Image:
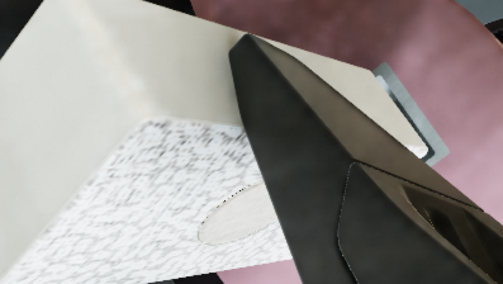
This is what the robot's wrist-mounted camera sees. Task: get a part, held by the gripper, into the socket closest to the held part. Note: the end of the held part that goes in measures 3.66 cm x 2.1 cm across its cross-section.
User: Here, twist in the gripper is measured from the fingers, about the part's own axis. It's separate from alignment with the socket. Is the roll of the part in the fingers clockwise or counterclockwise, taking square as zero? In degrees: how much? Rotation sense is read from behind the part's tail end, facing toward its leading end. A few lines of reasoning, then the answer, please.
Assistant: Across its leading end, its midline runs from [315, 127] to [367, 206]
Square in the fingers, that would run from [316, 126] to [367, 207]
So it's rolled about 1° counterclockwise
So: Counterclockwise, 1°
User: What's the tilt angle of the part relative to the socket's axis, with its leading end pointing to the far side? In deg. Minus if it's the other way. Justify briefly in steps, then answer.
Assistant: If it were straight, the part would be seen about 24° from end-on
It's seen about 32° from end-on
Its tail end leans 32 - 24 = 8° to the far side, so its leading end points to the near side
So: -8
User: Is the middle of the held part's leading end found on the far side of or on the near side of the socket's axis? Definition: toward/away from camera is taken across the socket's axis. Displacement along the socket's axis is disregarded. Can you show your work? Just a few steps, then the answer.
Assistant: Leading end at [341, 165], socket at [343, 163]
Gap along the axis ≈ 9.0 mm
Pushed straight in, it lands at [358, 166]
Its miss has a component of 14.7 px to the near side
Scale that way ≈ 4.14 px/mm
Offset = 14.7 / 4.14 = 3.6 mm
So: Near side
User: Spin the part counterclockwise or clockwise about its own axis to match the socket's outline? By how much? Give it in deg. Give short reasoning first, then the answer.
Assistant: Across its leading end, its midline runs from [315, 127] to [367, 206]
Matched to the socket, that would run from [317, 125] to [366, 207]
So it's rolled about 3° counterclockwise
So: Clockwise, 3°
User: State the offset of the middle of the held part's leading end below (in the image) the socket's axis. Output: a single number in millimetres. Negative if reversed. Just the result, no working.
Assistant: 0.5
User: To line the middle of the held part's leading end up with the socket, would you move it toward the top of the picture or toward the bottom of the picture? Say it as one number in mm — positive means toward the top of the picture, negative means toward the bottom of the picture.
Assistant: 0.5
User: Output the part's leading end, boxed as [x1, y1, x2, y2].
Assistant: [261, 70, 432, 257]
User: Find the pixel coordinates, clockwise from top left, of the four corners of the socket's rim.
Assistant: [259, 172], [380, 73], [435, 154], [307, 249]
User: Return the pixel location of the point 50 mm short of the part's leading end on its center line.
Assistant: [152, 157]
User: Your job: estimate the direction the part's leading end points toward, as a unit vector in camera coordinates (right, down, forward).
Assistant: [0.45, 0.00, 0.90]
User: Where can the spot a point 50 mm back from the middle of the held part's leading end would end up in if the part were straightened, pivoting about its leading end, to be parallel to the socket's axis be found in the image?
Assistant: [189, 160]
